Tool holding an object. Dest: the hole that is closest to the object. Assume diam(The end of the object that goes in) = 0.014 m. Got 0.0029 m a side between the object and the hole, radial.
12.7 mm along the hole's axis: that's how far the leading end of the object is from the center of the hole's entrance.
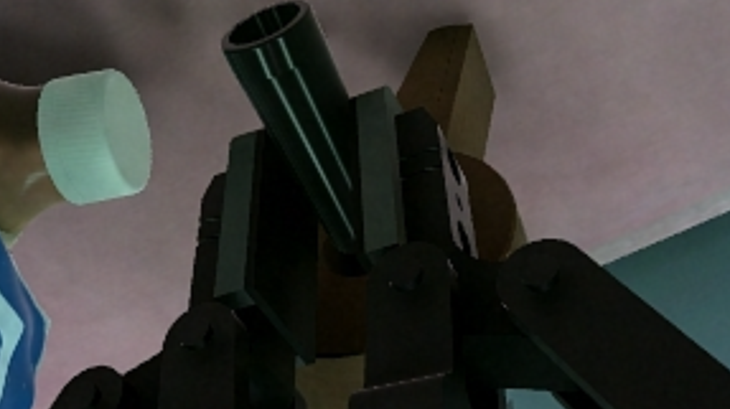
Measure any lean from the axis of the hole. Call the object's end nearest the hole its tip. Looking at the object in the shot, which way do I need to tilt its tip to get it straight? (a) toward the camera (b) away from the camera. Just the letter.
b
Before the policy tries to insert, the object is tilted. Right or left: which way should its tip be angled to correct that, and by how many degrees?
Left, 2 degrees
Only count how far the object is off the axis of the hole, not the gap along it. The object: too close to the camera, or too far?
Too close
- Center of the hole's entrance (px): (367, 241)
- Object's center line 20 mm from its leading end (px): (321, 141)
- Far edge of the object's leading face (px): (358, 215)
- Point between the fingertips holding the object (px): (332, 174)
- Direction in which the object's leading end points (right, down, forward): [0.39, 0.79, 0.48]
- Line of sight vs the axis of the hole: 53°
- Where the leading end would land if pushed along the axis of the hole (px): (387, 281)
